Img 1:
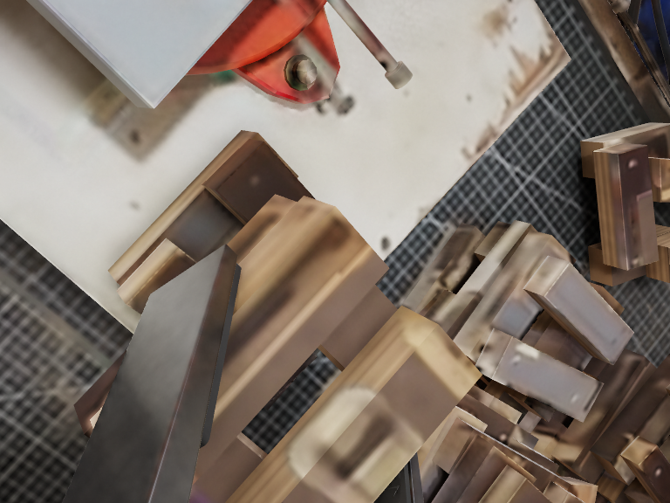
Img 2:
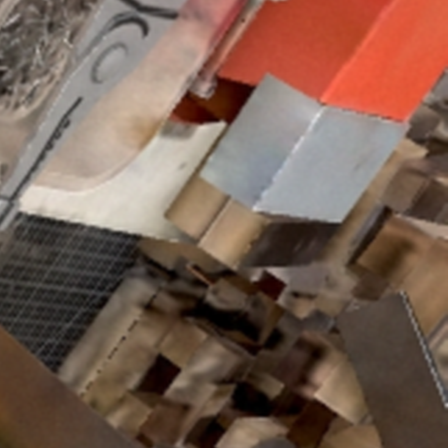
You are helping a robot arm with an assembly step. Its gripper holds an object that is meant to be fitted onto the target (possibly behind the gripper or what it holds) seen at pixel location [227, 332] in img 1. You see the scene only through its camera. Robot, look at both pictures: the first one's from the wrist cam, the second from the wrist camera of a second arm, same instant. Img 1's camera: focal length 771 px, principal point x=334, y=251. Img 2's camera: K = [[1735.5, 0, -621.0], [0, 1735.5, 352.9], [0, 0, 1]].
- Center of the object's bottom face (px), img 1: x=257, y=369
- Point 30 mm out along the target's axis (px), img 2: x=356, y=290
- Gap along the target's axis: 35.0 mm
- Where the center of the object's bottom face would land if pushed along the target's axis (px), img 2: x=284, y=249
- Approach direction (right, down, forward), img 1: [-0.42, -0.19, 0.89]

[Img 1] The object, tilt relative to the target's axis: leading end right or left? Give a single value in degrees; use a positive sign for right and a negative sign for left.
-0.9
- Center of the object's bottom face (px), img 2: x=363, y=300
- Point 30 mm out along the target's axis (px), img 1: x=260, y=363
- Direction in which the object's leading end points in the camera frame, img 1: [-0.43, -0.20, 0.88]
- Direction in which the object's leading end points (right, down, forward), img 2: [-0.51, -0.58, 0.63]
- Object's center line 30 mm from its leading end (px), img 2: x=436, y=348
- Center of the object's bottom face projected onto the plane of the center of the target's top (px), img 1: x=219, y=331
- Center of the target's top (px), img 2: x=289, y=246

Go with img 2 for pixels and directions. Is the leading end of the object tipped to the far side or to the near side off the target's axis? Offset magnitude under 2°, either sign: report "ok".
ok
